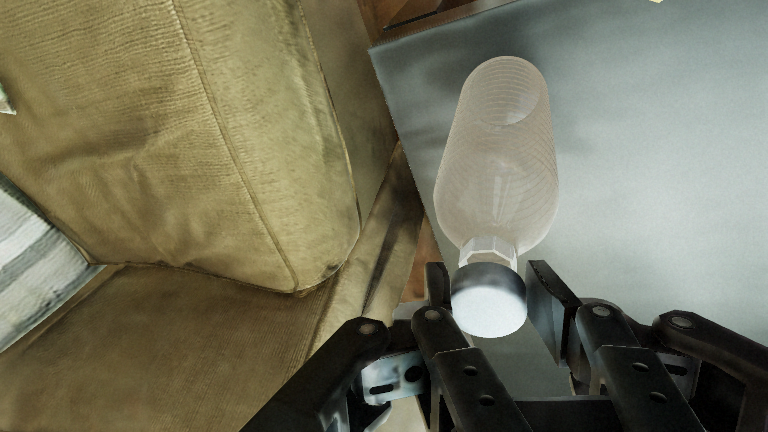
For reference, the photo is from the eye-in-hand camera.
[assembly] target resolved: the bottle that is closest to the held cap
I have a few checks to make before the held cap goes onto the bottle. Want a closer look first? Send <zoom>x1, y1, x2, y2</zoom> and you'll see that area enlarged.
<zoom>410, 200, 540, 330</zoom>
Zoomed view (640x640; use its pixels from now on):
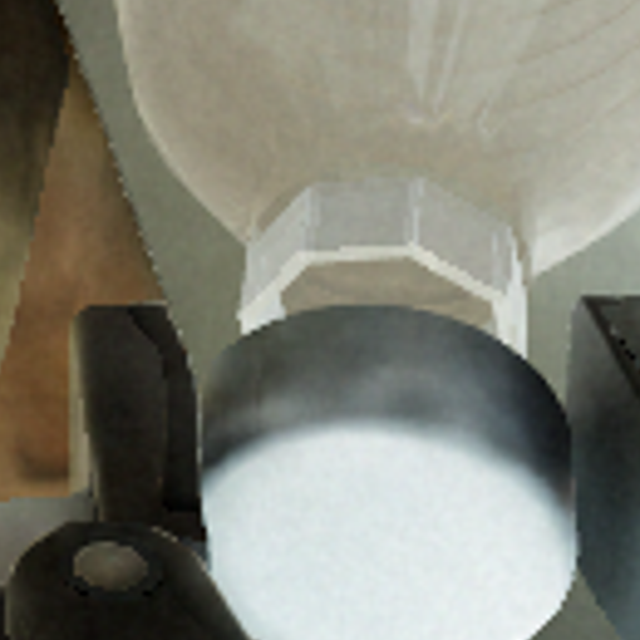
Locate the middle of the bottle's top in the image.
[380, 347]
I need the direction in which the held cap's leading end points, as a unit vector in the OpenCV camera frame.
[0.22, -0.59, 0.78]
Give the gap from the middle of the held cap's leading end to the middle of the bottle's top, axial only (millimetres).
13 mm
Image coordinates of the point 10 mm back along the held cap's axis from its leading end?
[370, 531]
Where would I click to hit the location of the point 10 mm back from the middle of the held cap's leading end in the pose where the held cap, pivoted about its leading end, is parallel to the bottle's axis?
[368, 532]
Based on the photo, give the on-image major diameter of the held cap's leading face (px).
383 px
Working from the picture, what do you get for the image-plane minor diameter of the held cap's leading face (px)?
261 px
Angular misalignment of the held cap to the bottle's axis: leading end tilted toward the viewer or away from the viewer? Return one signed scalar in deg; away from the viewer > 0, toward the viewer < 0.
1
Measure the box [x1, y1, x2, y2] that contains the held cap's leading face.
[190, 298, 571, 563]
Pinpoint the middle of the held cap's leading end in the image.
[375, 437]
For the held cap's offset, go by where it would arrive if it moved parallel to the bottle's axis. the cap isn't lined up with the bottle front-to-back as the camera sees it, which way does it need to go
back, away from the camera
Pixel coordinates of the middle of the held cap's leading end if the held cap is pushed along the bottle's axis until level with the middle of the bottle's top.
[384, 323]
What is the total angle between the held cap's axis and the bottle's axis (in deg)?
1°
